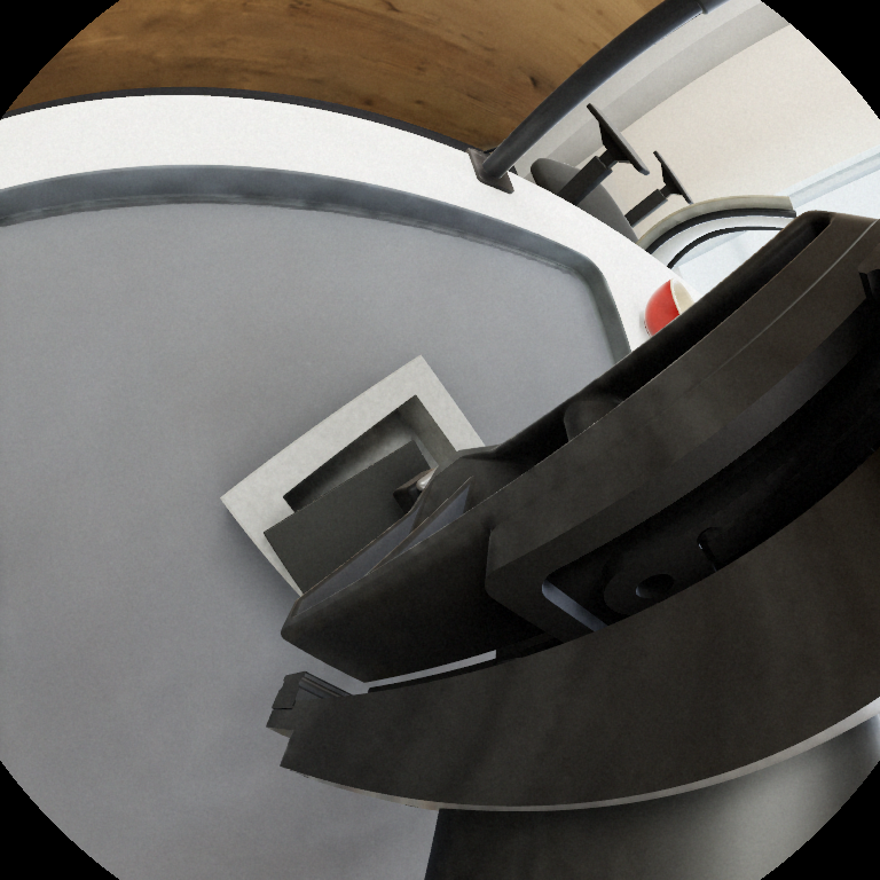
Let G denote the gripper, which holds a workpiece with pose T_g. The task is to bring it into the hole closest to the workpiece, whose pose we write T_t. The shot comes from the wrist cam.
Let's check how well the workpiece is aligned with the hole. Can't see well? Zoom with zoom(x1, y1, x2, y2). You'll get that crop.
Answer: zoom(220, 360, 740, 880)
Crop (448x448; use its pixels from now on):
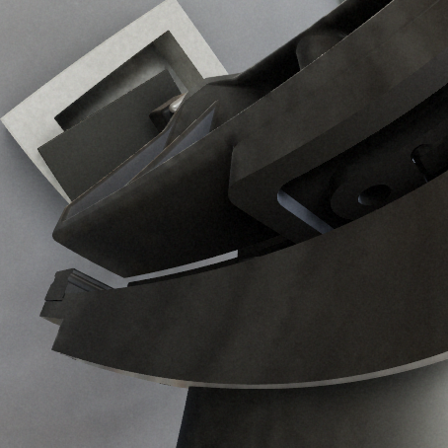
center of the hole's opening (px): (155, 121)
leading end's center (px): (141, 163)
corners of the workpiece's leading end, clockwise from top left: (36, 148), (165, 69), (224, 169), (117, 261)
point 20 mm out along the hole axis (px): (174, 118)
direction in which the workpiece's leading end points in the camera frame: [-0.51, 0.23, 0.83]
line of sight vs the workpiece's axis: 22°
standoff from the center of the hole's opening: 3 mm
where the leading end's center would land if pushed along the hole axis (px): (138, 162)

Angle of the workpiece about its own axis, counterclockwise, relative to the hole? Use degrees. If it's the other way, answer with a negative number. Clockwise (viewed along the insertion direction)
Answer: -8

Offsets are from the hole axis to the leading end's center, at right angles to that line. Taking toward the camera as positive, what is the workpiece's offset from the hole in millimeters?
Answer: 9 mm

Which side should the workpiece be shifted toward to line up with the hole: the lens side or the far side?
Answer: the far side

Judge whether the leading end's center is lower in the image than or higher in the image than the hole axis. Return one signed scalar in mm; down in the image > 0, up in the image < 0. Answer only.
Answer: 19

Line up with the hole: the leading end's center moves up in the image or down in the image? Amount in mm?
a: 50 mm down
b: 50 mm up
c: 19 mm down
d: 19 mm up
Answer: d
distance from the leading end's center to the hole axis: 21 mm
